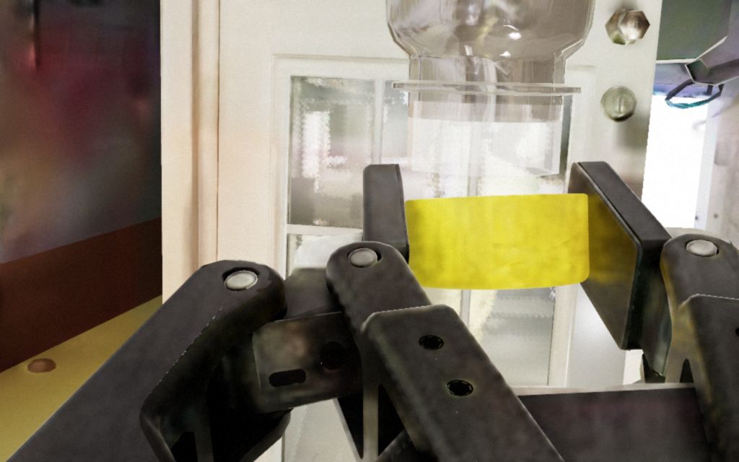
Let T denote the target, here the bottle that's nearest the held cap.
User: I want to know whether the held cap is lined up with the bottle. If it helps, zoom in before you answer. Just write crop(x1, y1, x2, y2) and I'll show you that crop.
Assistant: crop(320, 50, 650, 380)
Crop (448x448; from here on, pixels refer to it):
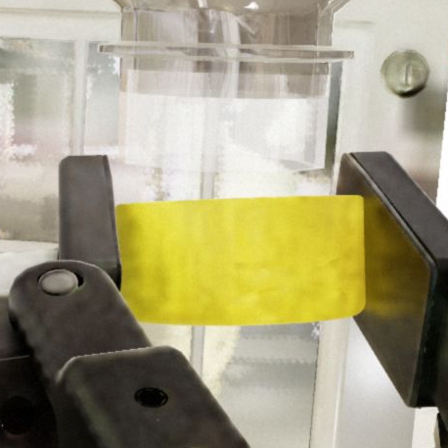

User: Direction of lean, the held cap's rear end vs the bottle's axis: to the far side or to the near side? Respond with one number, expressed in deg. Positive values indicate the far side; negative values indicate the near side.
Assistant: -8.4

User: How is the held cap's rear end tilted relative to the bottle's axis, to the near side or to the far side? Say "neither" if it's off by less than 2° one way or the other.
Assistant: near side

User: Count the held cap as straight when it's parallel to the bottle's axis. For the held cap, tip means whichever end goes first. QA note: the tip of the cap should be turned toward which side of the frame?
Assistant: Right

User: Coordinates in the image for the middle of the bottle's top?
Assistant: (217, 163)

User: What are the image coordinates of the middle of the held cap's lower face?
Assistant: (237, 200)

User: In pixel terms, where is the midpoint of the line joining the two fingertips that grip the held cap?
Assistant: (220, 206)

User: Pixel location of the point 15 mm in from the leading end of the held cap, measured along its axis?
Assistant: (240, 307)

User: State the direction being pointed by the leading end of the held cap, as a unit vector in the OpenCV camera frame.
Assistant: [-0.03, -1.00, -0.02]

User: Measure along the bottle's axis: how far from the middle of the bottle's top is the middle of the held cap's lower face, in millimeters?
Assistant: 5.1 mm

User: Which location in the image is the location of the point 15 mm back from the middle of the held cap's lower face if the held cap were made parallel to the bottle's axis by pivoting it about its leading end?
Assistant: (230, 304)

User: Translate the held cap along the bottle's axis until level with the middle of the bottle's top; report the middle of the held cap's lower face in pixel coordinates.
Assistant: (239, 164)
